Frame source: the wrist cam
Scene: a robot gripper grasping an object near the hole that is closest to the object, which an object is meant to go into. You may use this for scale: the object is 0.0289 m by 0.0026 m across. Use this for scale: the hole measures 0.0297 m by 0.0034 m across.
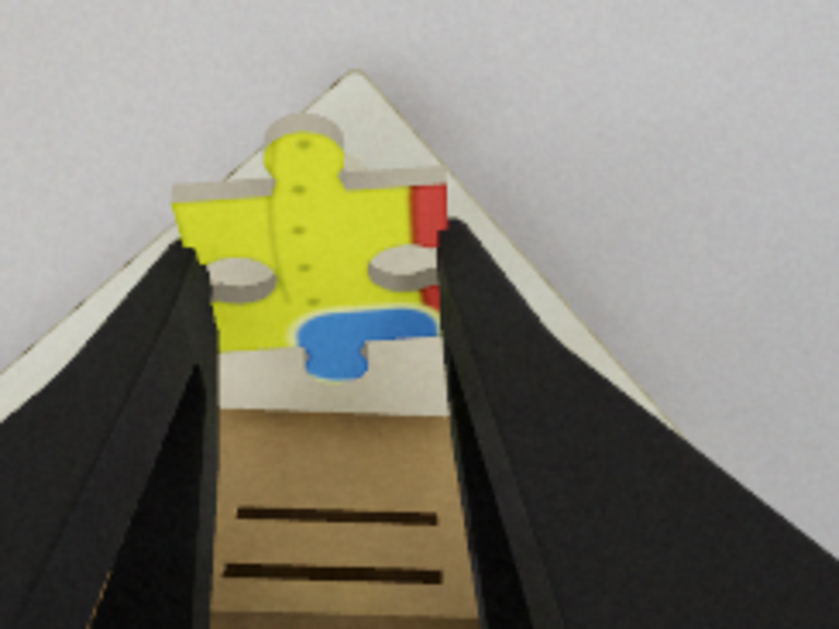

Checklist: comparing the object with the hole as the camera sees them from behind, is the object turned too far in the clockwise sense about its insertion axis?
No

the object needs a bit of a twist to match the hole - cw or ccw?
cw

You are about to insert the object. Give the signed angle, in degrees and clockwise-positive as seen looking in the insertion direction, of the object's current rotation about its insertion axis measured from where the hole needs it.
-3°

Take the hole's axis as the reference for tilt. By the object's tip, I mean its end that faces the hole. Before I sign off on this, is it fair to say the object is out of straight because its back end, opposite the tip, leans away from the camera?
No

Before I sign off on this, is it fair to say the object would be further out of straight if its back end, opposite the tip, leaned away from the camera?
No

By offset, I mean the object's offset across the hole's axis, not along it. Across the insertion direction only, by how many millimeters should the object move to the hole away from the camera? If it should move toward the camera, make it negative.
-3.8 mm

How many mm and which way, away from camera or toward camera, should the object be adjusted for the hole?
3.8 mm toward the camera.

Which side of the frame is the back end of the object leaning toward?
Left

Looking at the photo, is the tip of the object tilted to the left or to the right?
To the right.
